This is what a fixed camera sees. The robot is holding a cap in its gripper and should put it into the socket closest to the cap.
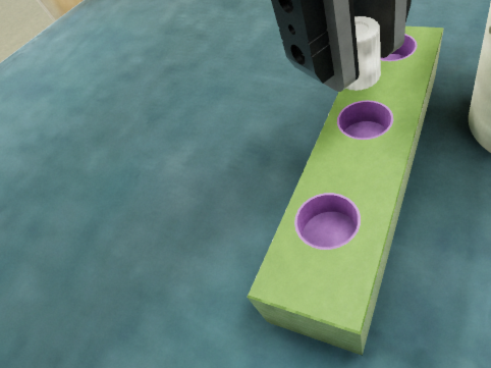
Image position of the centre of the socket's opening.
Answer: (364, 119)

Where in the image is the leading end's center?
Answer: (358, 76)

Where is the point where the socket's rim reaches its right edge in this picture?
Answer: (391, 117)

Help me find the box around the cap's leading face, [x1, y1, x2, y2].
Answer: [336, 62, 380, 91]

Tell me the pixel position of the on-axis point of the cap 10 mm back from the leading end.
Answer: (357, 51)

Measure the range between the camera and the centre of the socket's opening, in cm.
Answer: 14.7 cm

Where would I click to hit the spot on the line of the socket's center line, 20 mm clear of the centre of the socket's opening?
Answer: (364, 76)

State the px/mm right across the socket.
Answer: 2.6

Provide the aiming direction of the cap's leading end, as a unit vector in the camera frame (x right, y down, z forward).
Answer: [0.17, 0.53, 0.83]

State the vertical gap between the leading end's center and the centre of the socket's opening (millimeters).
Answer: 19.4 mm

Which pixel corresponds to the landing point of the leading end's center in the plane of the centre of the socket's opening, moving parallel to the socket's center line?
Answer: (359, 117)

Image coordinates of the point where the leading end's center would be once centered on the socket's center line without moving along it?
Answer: (364, 77)

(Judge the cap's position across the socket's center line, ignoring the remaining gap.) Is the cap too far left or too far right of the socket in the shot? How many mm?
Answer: Left, 2.0 mm

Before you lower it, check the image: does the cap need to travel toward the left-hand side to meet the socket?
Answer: No

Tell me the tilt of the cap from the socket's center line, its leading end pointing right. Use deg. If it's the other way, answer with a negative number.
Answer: 0

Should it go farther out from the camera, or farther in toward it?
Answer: Farther in toward the camera, 0.9 mm.
